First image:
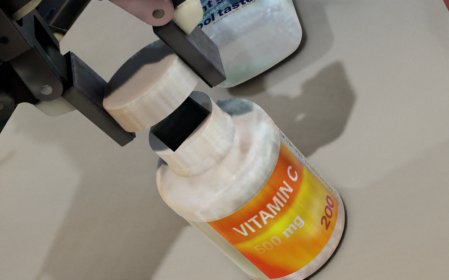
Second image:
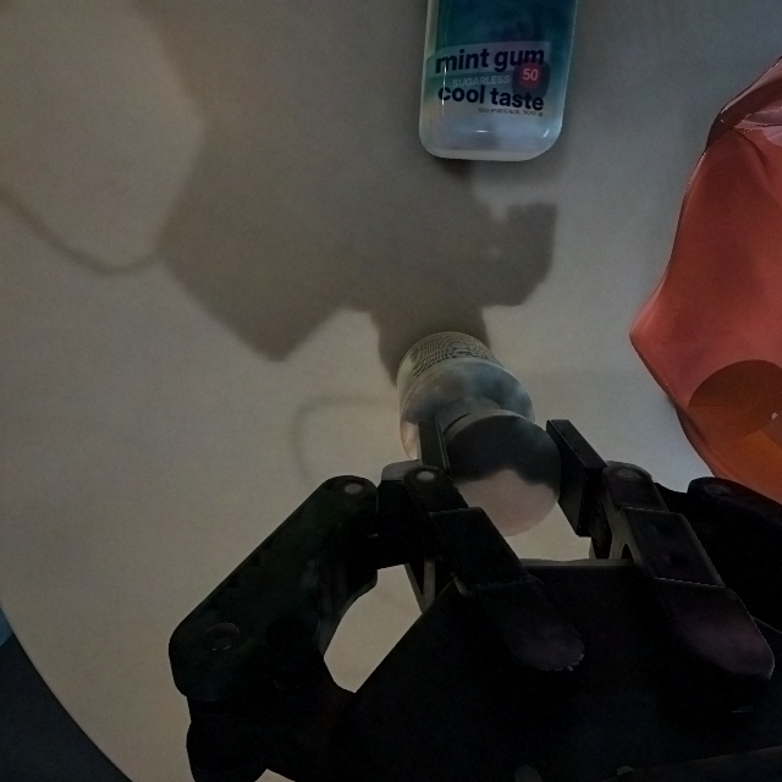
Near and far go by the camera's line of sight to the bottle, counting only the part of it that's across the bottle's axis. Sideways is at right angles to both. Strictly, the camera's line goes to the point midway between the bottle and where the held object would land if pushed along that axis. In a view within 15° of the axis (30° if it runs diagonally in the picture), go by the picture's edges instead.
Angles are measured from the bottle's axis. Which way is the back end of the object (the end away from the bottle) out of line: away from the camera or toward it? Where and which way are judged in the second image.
Toward it

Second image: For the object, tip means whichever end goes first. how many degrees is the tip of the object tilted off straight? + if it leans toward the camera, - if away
-11°

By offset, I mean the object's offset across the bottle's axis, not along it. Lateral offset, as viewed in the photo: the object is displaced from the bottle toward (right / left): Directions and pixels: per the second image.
Right
